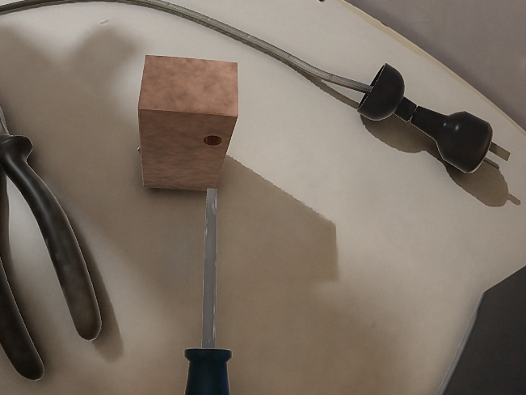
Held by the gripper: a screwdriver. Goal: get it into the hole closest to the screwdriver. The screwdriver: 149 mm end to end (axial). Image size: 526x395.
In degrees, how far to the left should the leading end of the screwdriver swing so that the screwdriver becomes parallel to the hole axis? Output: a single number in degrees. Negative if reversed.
0
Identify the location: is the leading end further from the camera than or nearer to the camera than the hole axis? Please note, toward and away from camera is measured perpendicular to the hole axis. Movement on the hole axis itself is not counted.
Nearer
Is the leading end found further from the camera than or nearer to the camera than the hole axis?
Nearer
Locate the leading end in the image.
[212, 188]
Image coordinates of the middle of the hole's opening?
[212, 140]
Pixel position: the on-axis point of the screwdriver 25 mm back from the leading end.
[210, 246]
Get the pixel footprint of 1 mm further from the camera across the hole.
1.1
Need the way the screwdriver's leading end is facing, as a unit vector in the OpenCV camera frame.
[0.02, -0.93, 0.36]
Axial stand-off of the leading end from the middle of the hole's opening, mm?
27.5 mm
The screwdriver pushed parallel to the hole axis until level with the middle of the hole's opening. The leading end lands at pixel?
[213, 133]
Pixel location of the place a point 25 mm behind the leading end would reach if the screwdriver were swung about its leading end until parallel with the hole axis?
[210, 245]
